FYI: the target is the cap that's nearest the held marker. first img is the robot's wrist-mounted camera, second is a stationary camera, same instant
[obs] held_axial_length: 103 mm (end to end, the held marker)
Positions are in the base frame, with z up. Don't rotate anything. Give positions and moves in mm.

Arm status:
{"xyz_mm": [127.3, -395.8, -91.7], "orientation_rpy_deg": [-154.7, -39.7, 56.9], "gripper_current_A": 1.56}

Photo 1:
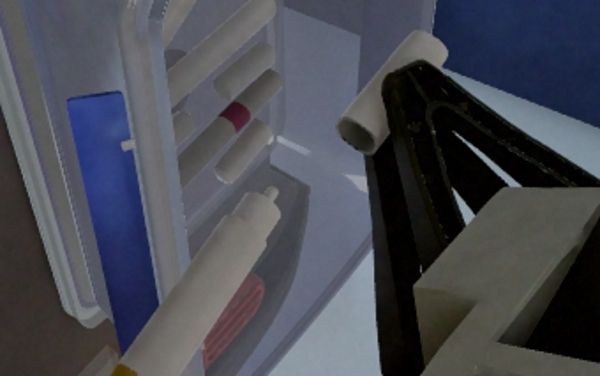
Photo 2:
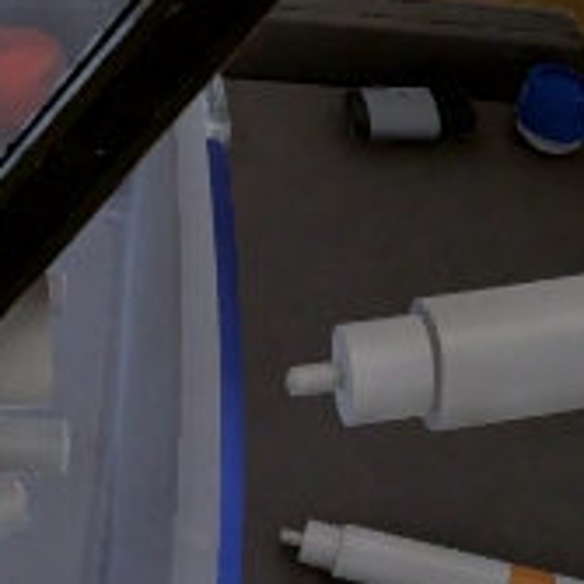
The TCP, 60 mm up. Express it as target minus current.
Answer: [0.0, 0.0, 60.0]
